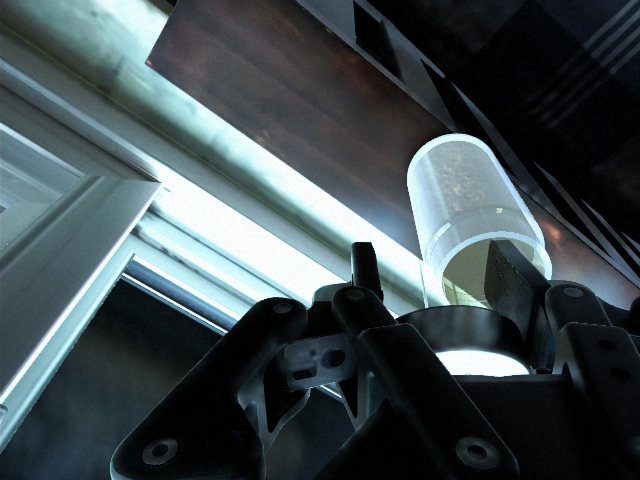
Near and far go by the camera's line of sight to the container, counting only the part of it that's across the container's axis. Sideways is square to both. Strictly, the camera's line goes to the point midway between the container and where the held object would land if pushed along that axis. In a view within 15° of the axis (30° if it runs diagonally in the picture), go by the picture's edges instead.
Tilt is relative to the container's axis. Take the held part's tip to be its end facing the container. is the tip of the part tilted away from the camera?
no
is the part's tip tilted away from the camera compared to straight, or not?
no
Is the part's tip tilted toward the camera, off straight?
Yes.
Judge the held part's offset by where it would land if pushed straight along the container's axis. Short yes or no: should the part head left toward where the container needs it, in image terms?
No
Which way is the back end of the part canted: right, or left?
It's canted left.
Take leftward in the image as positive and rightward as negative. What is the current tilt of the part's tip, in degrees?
-4.3°
